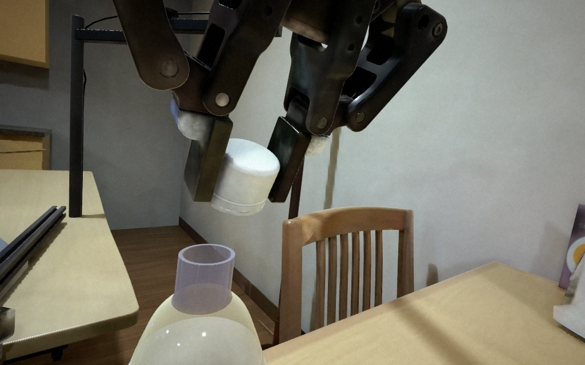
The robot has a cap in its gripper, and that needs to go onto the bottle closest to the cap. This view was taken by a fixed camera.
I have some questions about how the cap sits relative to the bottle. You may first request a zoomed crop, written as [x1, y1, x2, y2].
[130, 100, 320, 290]
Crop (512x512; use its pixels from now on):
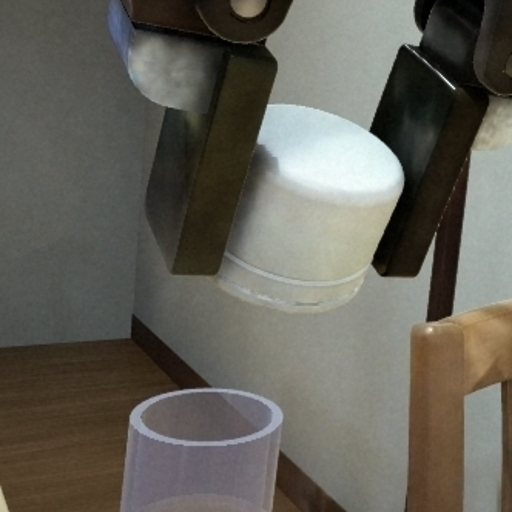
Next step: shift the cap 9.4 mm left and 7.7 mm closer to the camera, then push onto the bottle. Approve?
Not yet. Tilt the cap's upper end 11° left and 24° farther from the camera, pivoting on its bottom. Then make that move, and guide it straight on.
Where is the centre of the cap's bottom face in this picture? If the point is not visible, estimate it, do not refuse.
[277, 256]
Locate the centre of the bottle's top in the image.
[209, 413]
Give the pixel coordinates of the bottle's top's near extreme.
[203, 445]
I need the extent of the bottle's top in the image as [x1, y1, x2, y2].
[129, 387, 282, 445]
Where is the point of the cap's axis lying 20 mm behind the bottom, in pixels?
[311, 161]
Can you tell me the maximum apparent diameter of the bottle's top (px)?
153 px
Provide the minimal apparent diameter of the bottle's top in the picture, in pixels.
58 px
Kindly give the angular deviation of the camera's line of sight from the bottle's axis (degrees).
68°
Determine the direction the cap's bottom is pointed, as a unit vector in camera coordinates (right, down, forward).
[-0.37, 0.80, 0.47]
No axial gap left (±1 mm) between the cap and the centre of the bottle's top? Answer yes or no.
No
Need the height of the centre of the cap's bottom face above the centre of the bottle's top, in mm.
26.4 mm
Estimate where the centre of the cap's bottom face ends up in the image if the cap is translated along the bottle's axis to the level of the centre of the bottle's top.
[265, 398]
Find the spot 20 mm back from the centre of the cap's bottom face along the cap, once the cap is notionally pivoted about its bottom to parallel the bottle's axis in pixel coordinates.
[287, 143]
